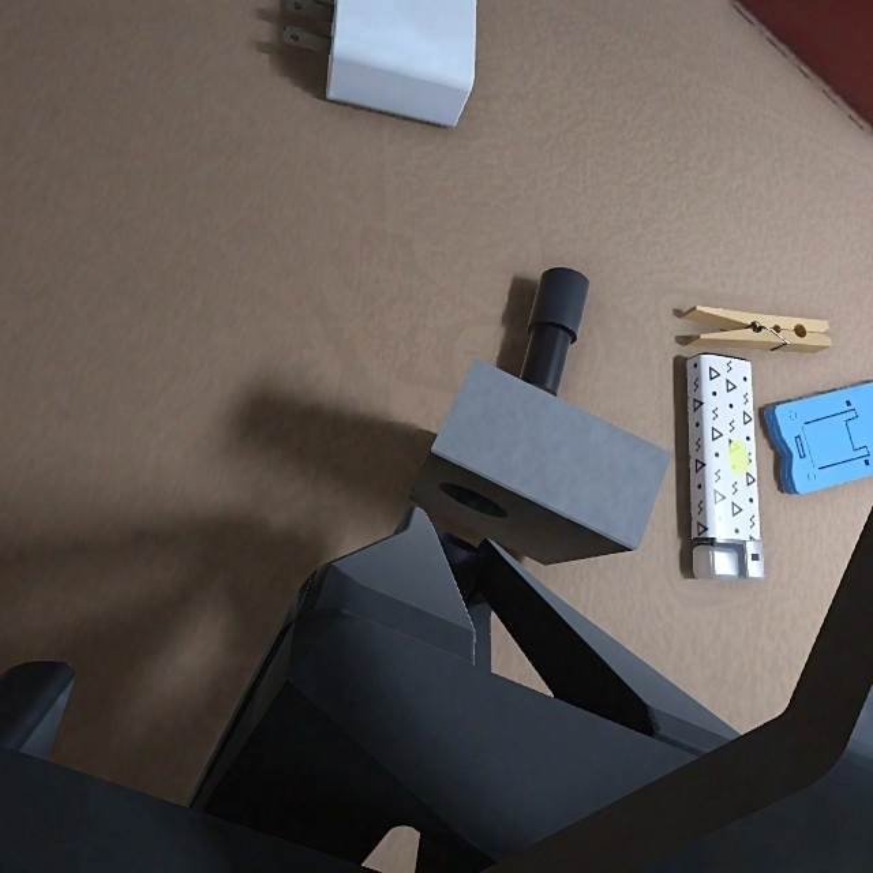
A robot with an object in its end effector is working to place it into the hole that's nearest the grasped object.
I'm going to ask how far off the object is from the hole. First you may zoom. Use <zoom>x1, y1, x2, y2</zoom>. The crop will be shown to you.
<zoom>410, 460, 560, 610</zoom>
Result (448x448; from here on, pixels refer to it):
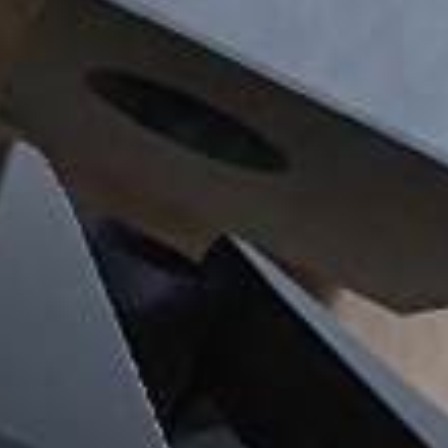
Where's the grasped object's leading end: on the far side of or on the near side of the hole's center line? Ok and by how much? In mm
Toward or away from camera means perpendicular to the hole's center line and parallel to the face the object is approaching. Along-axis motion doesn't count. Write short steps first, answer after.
Leading end at (124, 237), hole at (185, 121)
Gap along the axis ≈ 12.7 mm
Pushed straight in, it lands at (189, 94)
Its miss has a component of 26.8 px to the near side
Scale that way ≈ 2.71 px/mm
Offset = 26.8 / 2.71 = 9.9 mm
So: 9.9 mm to the near side
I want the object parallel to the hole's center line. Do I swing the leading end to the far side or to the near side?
far side
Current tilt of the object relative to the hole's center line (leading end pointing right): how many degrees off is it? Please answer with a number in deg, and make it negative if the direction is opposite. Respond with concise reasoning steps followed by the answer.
Leading end at (124, 237)
10 mm back along its center line: (70, 354)
If it were straight, that would be at (70, 356)
The difference has a component of 0.4 px left
At about 12.96 px/mm, that's 0.4 / 12.96 = 0.0 mm
Its back end leans asin(0.0 / 10) = 0° that way
So: 0
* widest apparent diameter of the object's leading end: 226 px
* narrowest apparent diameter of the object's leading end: 30 px
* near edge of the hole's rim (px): (196, 98)
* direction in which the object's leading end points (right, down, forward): [0.42, -0.91, 0.02]
